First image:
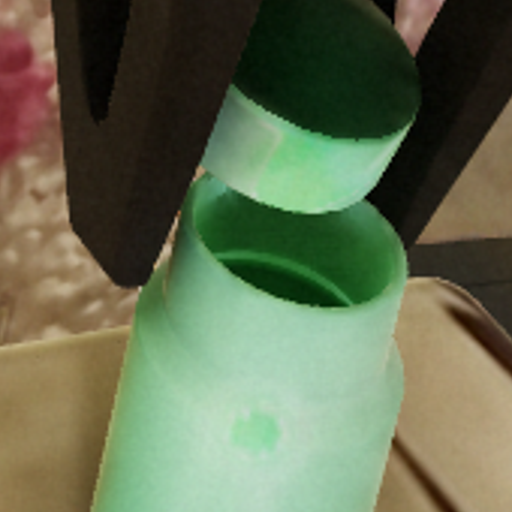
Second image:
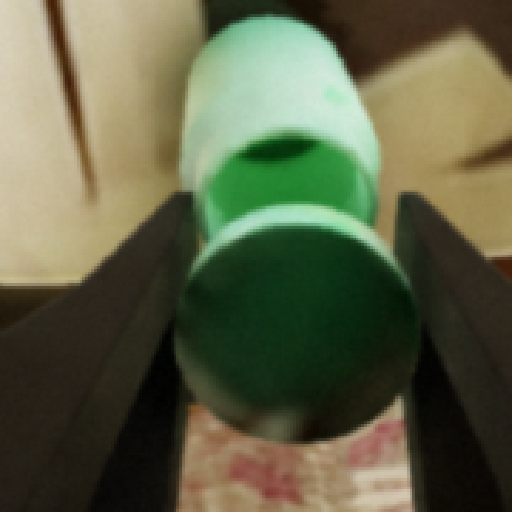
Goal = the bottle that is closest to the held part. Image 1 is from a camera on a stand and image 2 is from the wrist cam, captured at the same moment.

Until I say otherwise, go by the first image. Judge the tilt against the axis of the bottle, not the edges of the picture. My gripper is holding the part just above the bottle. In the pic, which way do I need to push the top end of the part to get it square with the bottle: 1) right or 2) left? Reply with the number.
2

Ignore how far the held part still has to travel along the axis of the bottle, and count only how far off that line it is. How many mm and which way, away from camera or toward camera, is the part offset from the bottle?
8.1 mm away from the camera.

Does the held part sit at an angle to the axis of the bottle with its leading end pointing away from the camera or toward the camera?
away

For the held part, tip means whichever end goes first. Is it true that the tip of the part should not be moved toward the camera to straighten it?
No

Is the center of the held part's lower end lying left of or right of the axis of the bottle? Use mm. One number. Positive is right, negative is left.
-6.4

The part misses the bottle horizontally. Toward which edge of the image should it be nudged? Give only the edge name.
right
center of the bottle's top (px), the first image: [294, 229]
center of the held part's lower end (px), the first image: [262, 103]
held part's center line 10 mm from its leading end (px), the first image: [298, 37]
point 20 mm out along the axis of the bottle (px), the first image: [334, 57]
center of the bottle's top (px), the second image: [288, 212]
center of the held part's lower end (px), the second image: [296, 310]
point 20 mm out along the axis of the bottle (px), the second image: [303, 297]
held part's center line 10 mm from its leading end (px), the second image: [297, 339]
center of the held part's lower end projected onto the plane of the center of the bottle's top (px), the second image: [290, 275]
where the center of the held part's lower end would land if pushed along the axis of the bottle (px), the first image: [248, 169]
